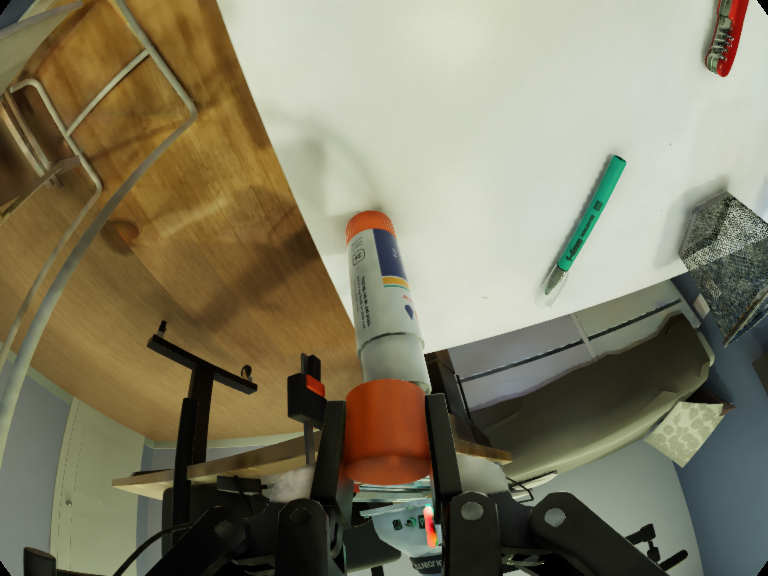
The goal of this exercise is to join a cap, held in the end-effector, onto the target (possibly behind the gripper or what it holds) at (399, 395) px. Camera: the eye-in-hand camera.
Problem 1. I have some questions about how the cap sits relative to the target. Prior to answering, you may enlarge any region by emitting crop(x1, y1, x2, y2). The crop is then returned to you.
crop(280, 320, 450, 490)
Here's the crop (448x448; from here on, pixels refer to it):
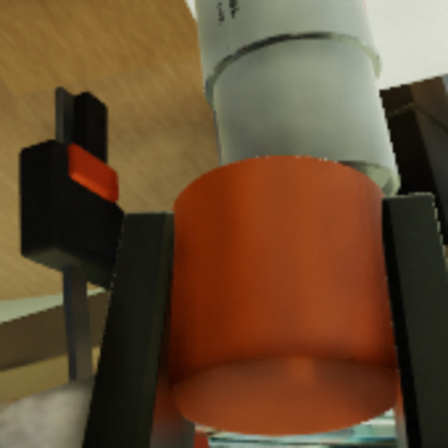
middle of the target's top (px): x=315, y=200
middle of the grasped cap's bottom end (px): x=280, y=218
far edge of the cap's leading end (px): x=289, y=270
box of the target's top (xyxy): [228, 161, 400, 232]
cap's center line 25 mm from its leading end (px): x=287, y=400
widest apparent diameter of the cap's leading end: 216 px
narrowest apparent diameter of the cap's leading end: 117 px
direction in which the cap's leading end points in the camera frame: [-0.03, -0.59, 0.80]
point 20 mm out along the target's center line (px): x=340, y=336
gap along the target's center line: 5 mm
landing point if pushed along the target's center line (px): x=274, y=181
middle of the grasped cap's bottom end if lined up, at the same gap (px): x=321, y=234

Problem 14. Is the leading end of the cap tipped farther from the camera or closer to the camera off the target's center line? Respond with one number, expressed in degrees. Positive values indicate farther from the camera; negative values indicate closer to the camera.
11.8

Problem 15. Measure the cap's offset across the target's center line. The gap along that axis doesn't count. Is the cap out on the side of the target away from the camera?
No

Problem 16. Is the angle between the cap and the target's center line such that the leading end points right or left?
right

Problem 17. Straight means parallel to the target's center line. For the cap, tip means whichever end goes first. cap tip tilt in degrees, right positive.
5.3
